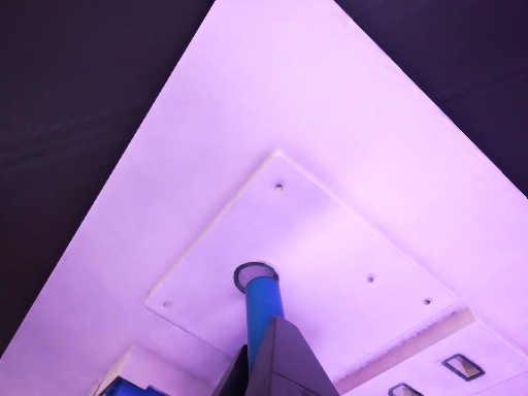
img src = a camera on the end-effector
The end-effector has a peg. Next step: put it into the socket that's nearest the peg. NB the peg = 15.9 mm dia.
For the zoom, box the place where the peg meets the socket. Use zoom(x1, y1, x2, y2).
zoom(210, 250, 320, 360)
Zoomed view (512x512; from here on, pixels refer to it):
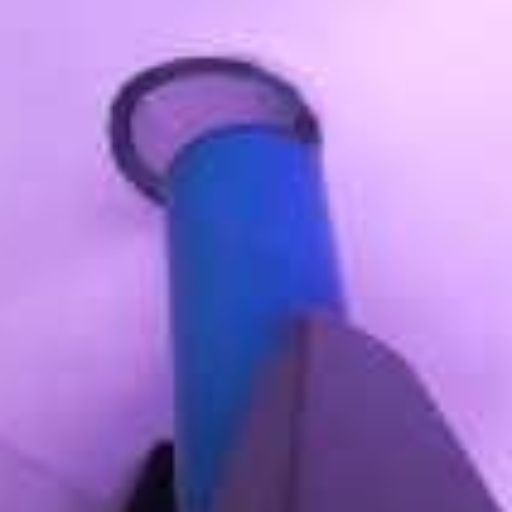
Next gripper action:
Swing the peg's tail end 10° to the left, pivoting on its leading end. Move the peg 3.4 mm to the left. Then guide it straight in.
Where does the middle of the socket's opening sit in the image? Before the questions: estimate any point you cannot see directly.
(214, 140)
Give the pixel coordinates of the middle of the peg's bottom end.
(243, 180)
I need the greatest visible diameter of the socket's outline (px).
170 px
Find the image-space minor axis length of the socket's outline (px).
126 px
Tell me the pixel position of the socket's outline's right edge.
(298, 152)
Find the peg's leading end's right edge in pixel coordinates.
(323, 181)
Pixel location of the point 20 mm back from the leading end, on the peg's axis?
(263, 352)
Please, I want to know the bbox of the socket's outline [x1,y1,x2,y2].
[129, 74, 298, 202]
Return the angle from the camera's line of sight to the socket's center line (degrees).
43°
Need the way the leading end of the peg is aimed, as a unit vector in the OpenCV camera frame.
[-0.09, -0.48, 0.87]
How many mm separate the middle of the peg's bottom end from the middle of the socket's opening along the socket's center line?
5.4 mm
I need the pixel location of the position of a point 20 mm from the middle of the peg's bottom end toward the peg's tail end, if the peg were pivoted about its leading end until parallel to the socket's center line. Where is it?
(222, 348)
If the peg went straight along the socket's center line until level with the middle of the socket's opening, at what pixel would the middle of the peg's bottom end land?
(248, 142)
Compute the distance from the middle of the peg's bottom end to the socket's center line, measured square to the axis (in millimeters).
3.5 mm
